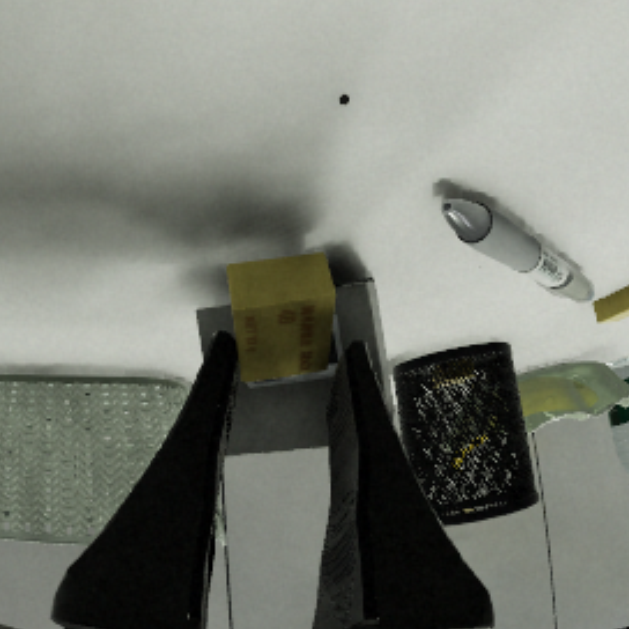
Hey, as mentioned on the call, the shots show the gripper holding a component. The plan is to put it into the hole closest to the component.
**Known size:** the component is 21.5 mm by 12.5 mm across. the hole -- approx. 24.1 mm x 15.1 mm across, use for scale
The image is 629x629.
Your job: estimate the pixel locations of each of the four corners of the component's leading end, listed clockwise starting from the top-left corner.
(235, 342), (318, 330), (328, 371), (241, 384)

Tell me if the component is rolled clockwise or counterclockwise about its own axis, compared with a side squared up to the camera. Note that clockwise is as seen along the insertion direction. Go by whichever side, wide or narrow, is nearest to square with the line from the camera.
Counterclockwise

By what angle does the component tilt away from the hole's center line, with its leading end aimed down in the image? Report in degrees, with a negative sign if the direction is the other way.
37

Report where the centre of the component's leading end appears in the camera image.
(281, 357)

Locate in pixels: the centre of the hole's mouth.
(291, 351)

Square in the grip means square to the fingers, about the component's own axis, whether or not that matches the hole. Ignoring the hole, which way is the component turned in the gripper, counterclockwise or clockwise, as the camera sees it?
It's turned counterclockwise in the gripper.

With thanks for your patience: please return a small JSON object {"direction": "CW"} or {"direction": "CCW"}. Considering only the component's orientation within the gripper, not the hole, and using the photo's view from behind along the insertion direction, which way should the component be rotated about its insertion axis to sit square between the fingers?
{"direction": "CW"}

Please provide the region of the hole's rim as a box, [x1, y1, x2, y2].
[244, 317, 340, 384]

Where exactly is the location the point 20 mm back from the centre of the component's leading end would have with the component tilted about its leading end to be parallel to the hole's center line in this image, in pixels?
(261, 368)

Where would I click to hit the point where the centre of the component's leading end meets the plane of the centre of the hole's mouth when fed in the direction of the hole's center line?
(289, 352)

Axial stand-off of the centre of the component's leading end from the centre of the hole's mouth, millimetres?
Unclear when looking along the axis: about 2 to 19 mm. A side view would help.

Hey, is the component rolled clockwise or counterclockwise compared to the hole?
Counterclockwise
